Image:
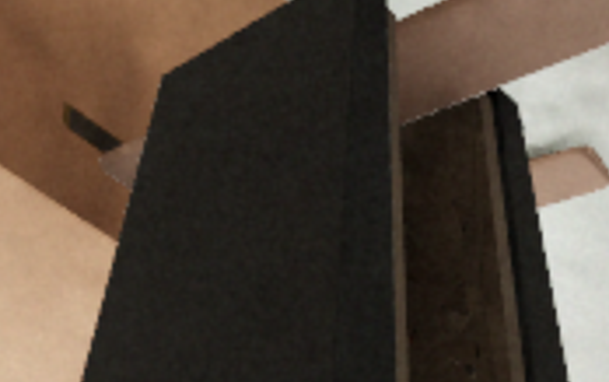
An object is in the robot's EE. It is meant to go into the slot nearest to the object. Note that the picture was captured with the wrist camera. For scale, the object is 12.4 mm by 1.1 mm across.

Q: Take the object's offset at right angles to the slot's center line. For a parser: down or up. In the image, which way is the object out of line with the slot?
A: down
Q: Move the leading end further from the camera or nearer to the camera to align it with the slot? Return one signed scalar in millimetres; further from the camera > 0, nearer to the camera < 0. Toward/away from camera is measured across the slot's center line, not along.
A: 2.3
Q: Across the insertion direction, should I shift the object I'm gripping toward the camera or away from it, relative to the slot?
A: I should shift it away from the camera.
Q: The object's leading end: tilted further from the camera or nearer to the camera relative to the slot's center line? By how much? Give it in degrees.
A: further, 2°
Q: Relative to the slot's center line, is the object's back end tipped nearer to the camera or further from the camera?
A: nearer
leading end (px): (130, 189)
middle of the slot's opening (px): (111, 146)
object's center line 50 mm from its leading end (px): (496, 36)
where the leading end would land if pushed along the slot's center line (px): (118, 195)
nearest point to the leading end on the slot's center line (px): (124, 140)
